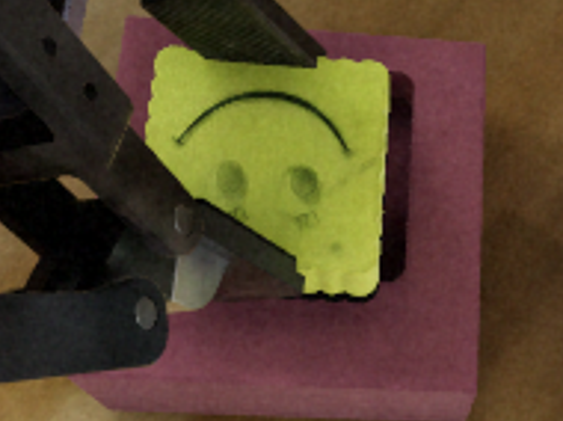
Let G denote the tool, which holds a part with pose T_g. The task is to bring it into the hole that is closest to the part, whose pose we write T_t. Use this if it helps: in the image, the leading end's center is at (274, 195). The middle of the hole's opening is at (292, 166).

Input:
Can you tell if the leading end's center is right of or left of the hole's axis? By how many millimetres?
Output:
Left, 6 mm
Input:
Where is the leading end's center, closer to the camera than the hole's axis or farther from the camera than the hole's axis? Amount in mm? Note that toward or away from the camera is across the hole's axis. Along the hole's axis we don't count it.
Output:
Closer, 8 mm
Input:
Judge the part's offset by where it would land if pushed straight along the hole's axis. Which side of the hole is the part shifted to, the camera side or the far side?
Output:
The camera side, 8 mm.
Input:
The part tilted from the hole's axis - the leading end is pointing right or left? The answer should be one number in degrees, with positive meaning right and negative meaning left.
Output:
0
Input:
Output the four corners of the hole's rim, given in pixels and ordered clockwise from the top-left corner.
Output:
(186, 55), (415, 72), (404, 283), (156, 271)
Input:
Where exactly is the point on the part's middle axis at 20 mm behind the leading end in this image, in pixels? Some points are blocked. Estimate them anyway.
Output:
(264, 159)
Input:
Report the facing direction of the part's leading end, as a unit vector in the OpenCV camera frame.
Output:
[-0.12, 0.32, 0.94]
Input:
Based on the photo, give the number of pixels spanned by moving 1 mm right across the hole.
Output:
4.3
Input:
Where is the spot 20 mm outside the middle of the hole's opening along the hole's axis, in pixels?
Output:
(285, 128)
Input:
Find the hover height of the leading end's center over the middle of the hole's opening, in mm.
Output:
5 mm
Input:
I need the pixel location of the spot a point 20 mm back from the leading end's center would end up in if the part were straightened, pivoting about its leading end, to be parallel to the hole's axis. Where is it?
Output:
(265, 158)
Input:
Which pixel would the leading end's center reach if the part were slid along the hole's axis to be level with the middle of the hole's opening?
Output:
(276, 203)
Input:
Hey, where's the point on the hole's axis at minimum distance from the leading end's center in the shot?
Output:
(291, 158)
